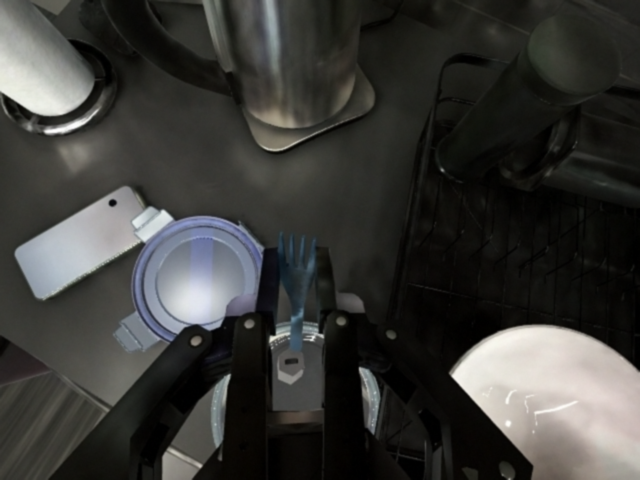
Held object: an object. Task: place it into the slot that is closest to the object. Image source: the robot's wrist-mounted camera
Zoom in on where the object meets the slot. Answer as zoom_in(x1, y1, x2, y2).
zoom_in(240, 310, 340, 410)
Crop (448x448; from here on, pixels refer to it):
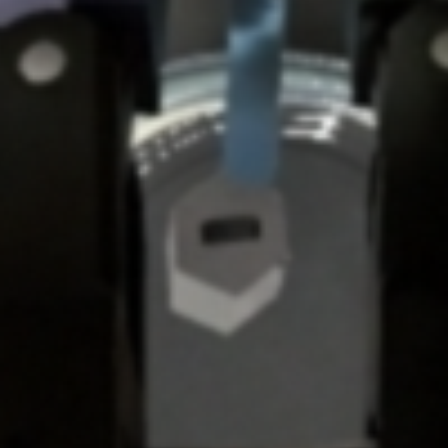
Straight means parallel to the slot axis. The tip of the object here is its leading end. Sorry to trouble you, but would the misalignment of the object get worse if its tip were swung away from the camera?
Yes
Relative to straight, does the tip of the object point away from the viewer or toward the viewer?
away
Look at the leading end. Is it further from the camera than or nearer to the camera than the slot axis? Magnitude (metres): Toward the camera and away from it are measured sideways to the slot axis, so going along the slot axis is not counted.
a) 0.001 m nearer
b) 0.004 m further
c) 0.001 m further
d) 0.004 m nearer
b
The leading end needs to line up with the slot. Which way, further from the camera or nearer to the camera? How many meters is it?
0.004 m nearer
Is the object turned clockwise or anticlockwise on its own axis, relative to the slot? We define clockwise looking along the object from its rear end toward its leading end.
clockwise
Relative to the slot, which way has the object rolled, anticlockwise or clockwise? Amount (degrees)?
17 degrees clockwise
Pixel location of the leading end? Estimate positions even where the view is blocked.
x=250, y=179
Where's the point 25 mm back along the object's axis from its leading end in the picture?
x=250, y=138
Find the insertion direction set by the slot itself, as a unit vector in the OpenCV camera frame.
[-0.14, 0.61, 0.78]
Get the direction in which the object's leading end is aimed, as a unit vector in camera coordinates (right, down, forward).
[-0.07, 0.60, 0.79]
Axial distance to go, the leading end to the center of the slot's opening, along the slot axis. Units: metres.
Hard to tell from this far: roughly 0.000 to 0.031 m. A closer look would settle it.
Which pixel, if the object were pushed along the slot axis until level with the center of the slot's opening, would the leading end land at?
x=241, y=214
